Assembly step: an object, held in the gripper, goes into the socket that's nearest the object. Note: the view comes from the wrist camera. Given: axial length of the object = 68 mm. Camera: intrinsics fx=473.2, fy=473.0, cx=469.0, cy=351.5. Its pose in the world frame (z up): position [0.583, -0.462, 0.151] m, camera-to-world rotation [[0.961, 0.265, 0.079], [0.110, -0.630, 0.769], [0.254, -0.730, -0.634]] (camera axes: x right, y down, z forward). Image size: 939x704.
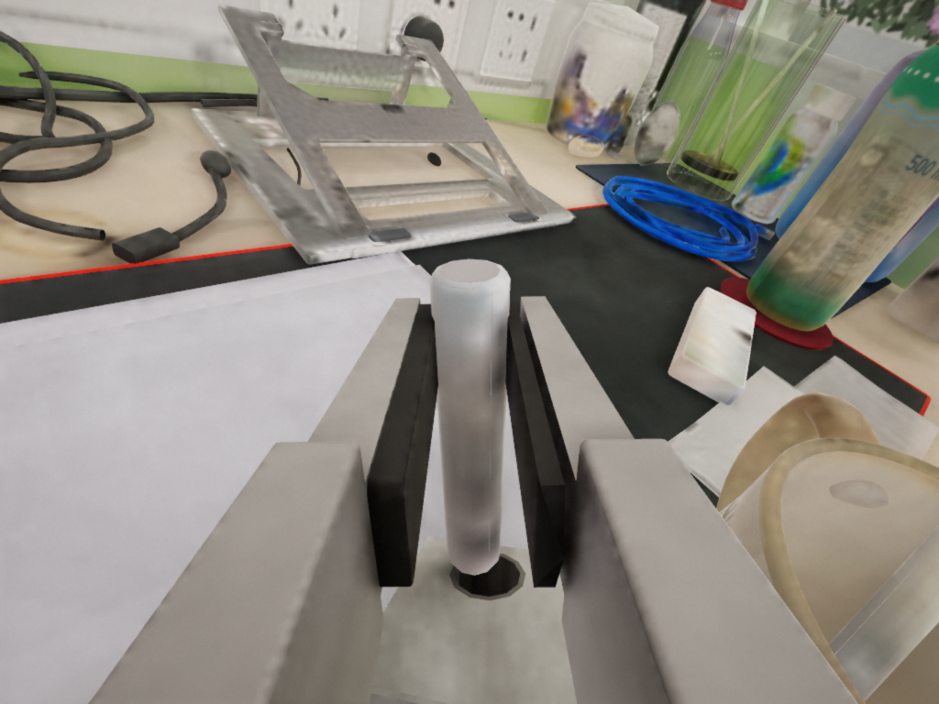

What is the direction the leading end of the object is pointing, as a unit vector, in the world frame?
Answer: [0.28, -0.12, -0.95]
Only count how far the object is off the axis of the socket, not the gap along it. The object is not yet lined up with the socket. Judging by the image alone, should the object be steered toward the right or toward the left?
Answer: Toward the right
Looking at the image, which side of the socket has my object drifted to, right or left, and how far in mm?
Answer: Left, 3.0 mm
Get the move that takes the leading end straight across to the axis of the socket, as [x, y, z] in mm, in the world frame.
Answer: [2.9, 0.1, 0.9]
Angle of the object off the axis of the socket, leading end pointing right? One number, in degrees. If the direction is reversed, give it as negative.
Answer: 0
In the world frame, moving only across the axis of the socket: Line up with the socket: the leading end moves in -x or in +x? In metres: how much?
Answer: +x, 0.0029 m
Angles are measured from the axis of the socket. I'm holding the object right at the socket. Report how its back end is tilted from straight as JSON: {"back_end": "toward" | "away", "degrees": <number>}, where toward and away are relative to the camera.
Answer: {"back_end": "toward", "degrees": 22}
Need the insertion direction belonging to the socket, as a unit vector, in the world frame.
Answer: [0.29, -0.48, -0.83]
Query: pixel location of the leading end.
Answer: x=473, y=553
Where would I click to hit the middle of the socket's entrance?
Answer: x=487, y=574
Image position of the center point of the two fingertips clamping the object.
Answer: x=470, y=335
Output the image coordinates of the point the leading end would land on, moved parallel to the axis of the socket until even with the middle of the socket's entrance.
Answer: x=474, y=573
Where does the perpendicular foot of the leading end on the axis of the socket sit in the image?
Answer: x=487, y=553
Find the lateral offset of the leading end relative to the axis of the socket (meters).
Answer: 0.0030 m
